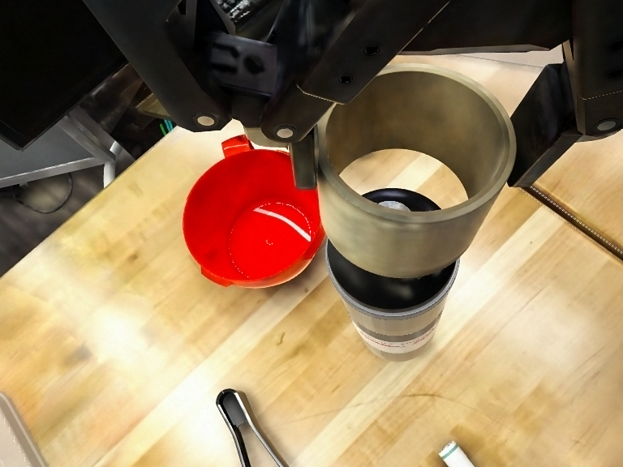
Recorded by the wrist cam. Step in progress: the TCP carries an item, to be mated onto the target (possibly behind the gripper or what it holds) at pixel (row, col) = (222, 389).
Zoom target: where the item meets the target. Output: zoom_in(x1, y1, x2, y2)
zoom_in(240, 100, 480, 340)
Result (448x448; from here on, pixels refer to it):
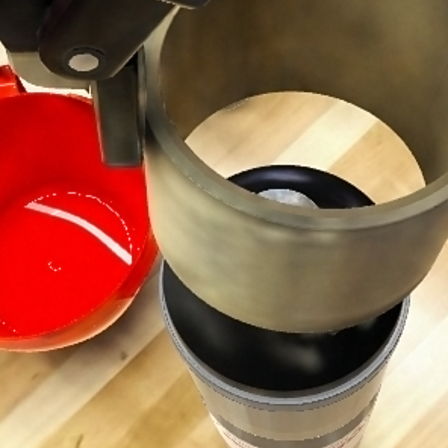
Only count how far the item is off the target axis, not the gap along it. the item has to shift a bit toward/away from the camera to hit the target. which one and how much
away, 3.4 mm
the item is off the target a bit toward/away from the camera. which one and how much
toward, 3.4 mm
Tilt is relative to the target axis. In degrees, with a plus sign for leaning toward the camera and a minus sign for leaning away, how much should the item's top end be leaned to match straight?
+6°
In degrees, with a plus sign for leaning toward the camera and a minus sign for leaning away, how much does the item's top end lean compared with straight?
-6°
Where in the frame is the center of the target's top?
[278, 229]
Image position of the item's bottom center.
[295, 196]
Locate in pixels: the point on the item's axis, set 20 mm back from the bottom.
[304, 146]
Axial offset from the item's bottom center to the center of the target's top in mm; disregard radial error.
27.2 mm
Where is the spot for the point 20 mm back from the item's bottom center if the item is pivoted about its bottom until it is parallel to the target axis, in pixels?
[294, 155]
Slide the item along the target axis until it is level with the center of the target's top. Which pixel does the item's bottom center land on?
[295, 242]
